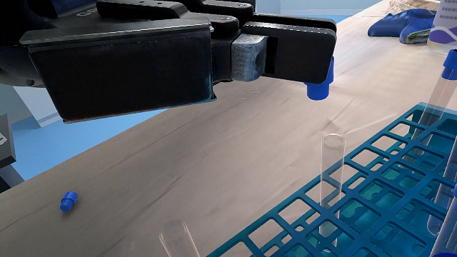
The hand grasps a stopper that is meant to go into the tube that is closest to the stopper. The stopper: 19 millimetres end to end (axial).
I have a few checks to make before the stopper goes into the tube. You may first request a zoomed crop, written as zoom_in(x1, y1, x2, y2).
zoom_in(260, 70, 370, 180)
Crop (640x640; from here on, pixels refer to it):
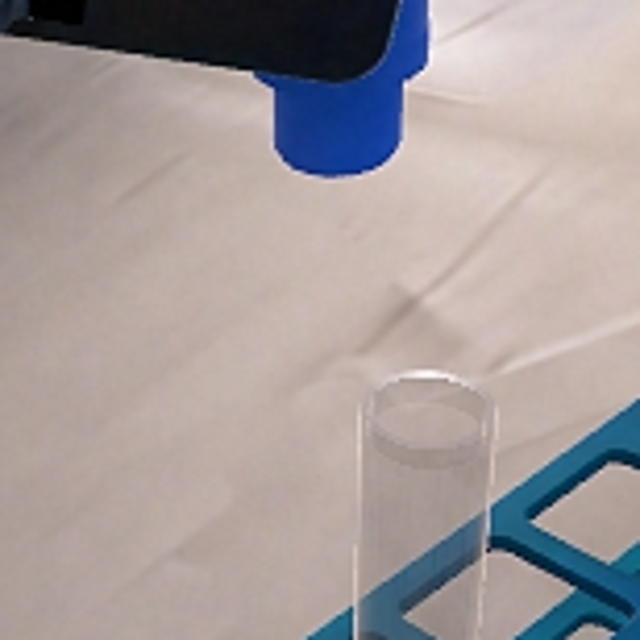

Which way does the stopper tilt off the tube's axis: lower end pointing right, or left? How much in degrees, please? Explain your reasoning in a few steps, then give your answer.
Lower end at [336, 151]
10 mm back along its center line: [337, 39]
If it were straight, that would be at [337, 38]
The difference has a component of 0.6 px right
At about 13.36 px/mm, that's 0.6 / 13.36 = 0.0 mm
Its top leans asin(0.0 / 10) = 0° that way
Answer: 0°

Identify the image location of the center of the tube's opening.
[427, 409]

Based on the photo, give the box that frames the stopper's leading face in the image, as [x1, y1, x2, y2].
[274, 123, 401, 181]

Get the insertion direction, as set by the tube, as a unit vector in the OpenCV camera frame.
[0.18, 0.82, 0.54]

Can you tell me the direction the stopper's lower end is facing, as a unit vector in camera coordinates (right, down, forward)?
[0.18, 0.82, 0.55]

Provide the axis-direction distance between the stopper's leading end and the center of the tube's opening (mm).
26.8

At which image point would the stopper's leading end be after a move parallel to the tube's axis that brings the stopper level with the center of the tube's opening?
[335, 408]
